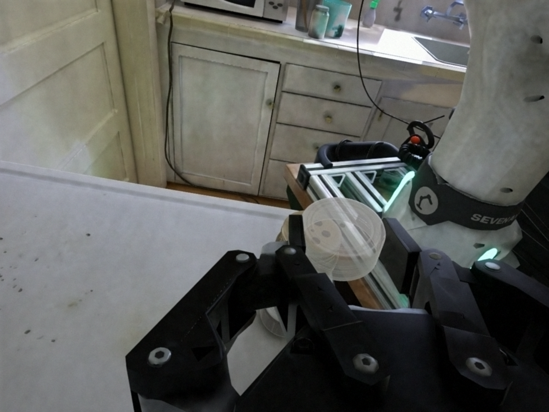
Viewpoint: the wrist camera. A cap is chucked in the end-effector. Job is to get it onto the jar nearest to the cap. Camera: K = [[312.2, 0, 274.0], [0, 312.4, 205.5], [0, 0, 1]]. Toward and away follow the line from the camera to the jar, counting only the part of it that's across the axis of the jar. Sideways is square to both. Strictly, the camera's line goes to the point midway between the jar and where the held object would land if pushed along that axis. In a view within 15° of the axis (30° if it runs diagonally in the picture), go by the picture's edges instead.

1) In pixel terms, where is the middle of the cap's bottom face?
(337, 246)

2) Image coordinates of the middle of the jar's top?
(312, 230)

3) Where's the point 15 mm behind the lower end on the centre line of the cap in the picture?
(341, 228)

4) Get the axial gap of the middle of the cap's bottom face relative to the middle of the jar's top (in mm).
16 mm

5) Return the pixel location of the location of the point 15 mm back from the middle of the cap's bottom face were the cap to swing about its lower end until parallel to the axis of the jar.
(345, 227)

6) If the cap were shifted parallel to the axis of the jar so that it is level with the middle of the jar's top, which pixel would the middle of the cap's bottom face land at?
(329, 265)

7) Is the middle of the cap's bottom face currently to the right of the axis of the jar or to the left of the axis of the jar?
right

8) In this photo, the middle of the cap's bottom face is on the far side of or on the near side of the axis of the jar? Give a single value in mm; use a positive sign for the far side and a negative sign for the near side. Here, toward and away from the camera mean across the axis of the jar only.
-23

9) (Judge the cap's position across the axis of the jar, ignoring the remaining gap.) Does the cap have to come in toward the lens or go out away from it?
out

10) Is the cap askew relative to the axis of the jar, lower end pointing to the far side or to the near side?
far side

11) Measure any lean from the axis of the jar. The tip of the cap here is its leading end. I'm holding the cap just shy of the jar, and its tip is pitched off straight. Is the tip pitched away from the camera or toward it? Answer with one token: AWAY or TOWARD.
AWAY
